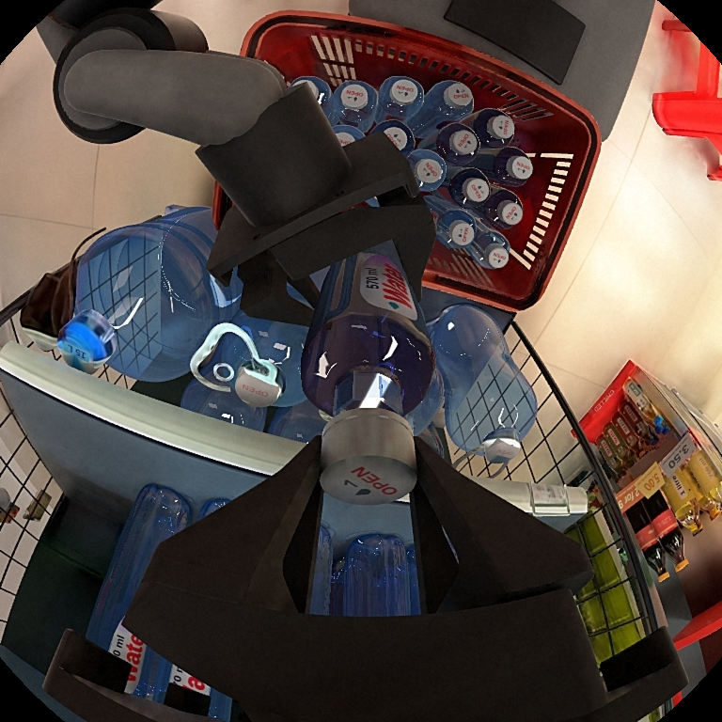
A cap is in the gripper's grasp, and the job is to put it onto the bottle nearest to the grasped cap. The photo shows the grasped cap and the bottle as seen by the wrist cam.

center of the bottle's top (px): (368, 423)
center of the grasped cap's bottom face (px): (367, 438)
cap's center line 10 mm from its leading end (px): (368, 461)
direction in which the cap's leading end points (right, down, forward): [0.00, -0.60, 0.80]
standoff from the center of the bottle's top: 5.4 mm
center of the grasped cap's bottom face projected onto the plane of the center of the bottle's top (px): (367, 427)

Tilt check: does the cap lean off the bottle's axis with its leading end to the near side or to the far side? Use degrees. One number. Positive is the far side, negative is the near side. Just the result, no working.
-2

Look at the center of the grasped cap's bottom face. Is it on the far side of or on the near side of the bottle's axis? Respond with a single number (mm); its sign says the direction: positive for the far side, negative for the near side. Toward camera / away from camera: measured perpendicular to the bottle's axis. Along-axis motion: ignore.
2.0
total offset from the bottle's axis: 2.0 mm
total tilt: 2°
